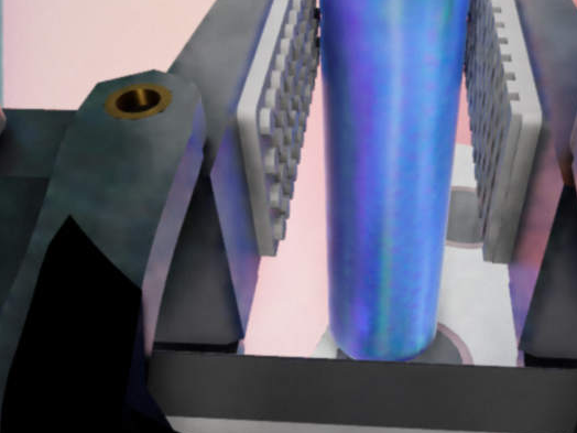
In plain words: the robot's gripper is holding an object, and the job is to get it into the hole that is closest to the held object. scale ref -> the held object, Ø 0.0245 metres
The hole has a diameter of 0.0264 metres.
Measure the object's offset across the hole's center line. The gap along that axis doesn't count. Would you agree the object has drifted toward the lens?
No
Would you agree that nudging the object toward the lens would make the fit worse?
No
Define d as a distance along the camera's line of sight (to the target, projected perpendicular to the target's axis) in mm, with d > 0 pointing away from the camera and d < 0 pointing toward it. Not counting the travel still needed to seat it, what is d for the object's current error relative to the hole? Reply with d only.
6.4
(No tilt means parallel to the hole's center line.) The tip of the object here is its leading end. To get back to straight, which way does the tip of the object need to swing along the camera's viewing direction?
Away from the camera
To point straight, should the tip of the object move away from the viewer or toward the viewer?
away
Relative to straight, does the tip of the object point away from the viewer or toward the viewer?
toward
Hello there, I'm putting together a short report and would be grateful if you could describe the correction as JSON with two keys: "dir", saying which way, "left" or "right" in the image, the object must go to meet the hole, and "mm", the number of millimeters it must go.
{"dir": "right", "mm": 5.5}
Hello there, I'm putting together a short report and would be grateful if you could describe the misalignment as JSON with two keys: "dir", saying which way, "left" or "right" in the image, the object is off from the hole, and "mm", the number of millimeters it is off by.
{"dir": "left", "mm": 5.5}
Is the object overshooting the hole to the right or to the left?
left
